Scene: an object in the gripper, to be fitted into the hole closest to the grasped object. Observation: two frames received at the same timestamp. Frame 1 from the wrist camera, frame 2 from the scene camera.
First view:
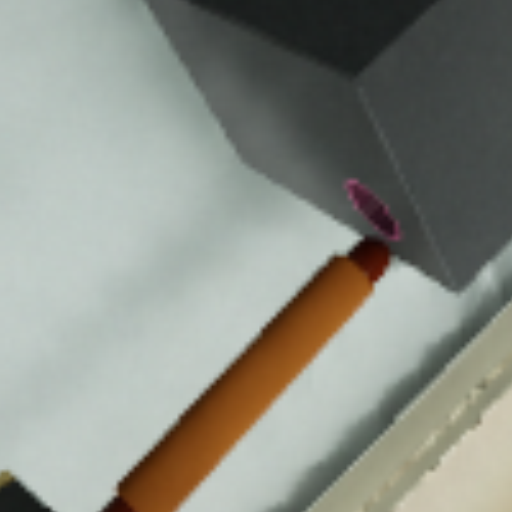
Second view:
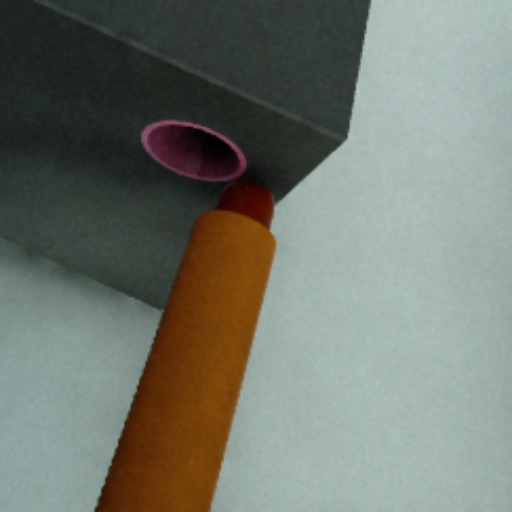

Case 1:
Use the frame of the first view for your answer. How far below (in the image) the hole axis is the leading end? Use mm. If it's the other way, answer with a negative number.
5.1
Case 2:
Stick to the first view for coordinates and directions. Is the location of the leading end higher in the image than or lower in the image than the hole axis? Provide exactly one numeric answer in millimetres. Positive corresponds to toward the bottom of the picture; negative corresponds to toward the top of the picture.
5.1
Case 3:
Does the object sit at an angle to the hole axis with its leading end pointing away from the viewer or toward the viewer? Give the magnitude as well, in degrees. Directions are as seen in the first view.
8° away
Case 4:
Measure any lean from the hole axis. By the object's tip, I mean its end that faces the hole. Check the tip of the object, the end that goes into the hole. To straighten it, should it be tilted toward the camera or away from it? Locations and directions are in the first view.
Toward the camera
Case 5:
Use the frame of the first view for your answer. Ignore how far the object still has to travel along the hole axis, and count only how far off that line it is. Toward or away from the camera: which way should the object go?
Toward the camera
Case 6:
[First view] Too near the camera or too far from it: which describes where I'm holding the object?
Too far from it.
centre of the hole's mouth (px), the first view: (373, 210)
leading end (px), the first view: (381, 245)
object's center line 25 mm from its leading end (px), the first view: (285, 348)
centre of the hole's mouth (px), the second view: (193, 151)
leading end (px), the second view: (250, 191)
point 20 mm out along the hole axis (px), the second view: (152, 287)
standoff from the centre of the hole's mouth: 1.1 mm
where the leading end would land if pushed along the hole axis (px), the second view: (252, 184)
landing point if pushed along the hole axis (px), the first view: (386, 241)
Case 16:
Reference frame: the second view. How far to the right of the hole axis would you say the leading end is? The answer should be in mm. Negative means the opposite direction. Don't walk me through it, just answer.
8.3
